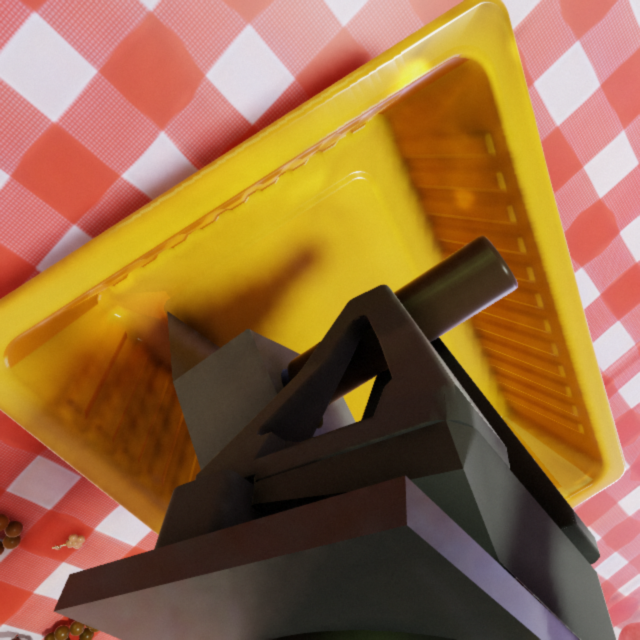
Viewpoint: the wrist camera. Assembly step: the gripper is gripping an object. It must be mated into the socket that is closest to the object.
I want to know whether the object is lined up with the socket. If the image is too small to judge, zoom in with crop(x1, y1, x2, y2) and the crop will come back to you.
crop(260, 260, 550, 550)
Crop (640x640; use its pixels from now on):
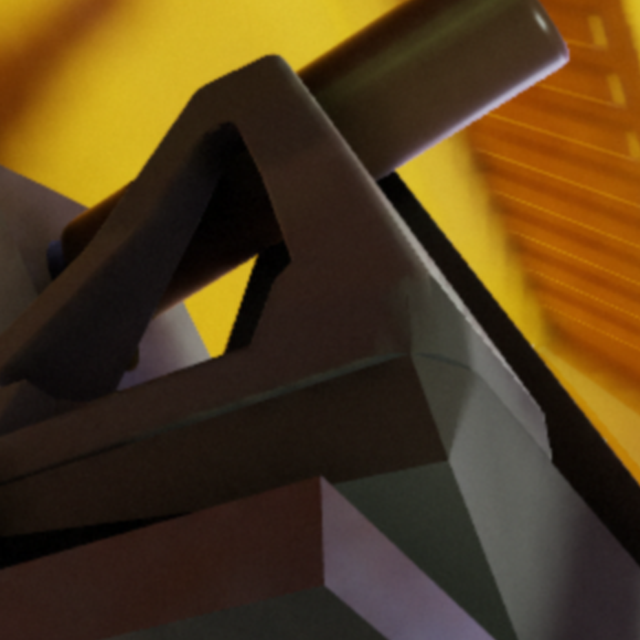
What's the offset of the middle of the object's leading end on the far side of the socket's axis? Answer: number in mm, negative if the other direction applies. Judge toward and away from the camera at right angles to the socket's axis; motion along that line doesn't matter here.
-2
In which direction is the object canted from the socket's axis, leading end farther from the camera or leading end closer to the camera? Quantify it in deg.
2 degrees farther
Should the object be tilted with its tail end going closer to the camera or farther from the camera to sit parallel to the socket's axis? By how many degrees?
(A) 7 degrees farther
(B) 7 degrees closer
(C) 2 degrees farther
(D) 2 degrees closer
C
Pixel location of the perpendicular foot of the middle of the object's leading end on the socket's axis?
[110, 293]
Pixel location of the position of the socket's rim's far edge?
[114, 290]
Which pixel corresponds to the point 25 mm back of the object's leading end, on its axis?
[232, 192]
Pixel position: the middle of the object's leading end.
[96, 279]
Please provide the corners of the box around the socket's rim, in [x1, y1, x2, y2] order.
[46, 239, 139, 372]
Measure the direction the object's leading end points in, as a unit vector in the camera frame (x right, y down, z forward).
[-0.80, 0.54, 0.27]
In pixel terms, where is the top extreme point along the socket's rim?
[53, 240]
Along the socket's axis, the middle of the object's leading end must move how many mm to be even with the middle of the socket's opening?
3 mm
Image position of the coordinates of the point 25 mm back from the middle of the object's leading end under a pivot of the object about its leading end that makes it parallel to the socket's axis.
[233, 189]
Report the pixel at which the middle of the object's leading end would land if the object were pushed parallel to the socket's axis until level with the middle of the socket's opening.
[79, 290]
